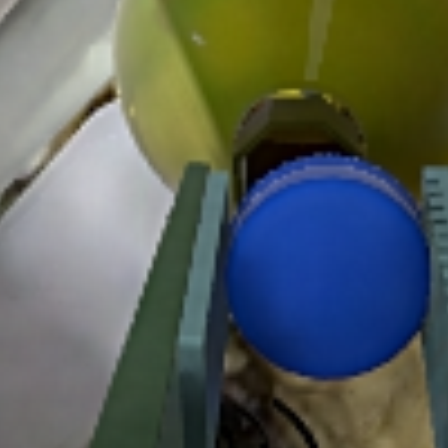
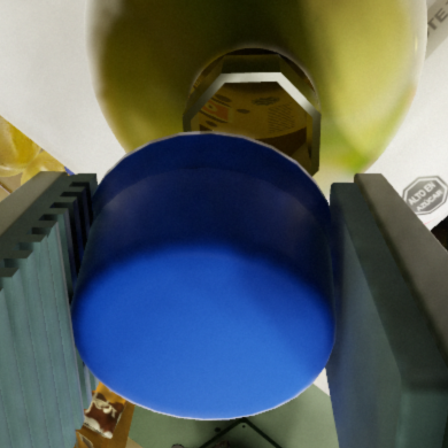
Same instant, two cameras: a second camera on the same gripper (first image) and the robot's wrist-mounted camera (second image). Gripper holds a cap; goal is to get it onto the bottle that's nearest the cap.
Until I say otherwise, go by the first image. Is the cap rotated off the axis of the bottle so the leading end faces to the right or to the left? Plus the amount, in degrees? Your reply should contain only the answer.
0 degrees

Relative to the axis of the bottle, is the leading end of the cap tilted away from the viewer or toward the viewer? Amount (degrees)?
Away, 13 degrees

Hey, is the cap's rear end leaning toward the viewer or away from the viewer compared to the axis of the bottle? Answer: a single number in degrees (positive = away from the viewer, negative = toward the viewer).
-13

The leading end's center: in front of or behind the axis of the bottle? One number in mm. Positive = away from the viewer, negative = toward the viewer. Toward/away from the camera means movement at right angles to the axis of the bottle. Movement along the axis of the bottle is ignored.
-1.4

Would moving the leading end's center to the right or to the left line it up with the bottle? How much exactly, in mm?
Left, 4.7 mm

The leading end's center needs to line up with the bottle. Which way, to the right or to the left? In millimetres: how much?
Left, 4.7 mm
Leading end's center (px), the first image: (328, 256)
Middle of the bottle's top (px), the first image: (299, 181)
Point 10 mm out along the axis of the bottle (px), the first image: (298, 202)
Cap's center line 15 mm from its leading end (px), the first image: (329, 277)
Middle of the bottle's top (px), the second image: (250, 144)
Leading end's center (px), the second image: (211, 241)
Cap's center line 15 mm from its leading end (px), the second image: (204, 325)
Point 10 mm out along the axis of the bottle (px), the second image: (250, 163)
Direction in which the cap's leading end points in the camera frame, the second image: [0.02, -0.73, 0.69]
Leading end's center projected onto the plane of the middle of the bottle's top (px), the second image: (223, 152)
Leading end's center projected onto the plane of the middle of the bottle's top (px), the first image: (325, 174)
